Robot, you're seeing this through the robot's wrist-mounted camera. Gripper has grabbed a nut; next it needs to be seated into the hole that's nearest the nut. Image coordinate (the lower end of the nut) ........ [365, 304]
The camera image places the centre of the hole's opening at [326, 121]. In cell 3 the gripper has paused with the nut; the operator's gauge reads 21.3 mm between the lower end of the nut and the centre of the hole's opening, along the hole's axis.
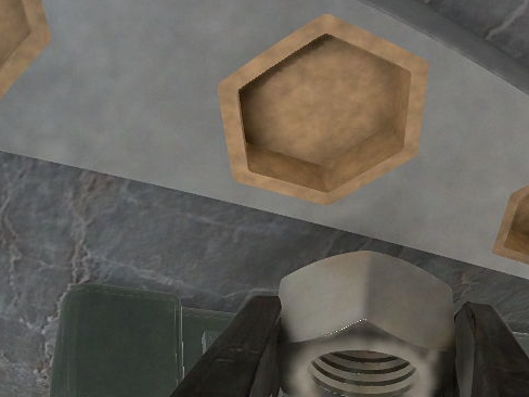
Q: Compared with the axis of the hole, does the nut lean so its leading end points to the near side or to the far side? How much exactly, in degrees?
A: Far side, 4°
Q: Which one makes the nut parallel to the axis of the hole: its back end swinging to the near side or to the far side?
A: Far side
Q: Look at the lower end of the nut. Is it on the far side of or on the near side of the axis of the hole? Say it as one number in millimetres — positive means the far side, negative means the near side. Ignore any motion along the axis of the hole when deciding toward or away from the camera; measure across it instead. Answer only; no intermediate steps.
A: 17.9
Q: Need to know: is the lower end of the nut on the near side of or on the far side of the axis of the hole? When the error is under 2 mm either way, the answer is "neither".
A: Far side
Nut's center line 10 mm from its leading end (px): [362, 364]
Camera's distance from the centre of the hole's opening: 7.6 cm
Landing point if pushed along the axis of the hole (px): [337, 206]
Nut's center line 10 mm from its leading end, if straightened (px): [382, 362]
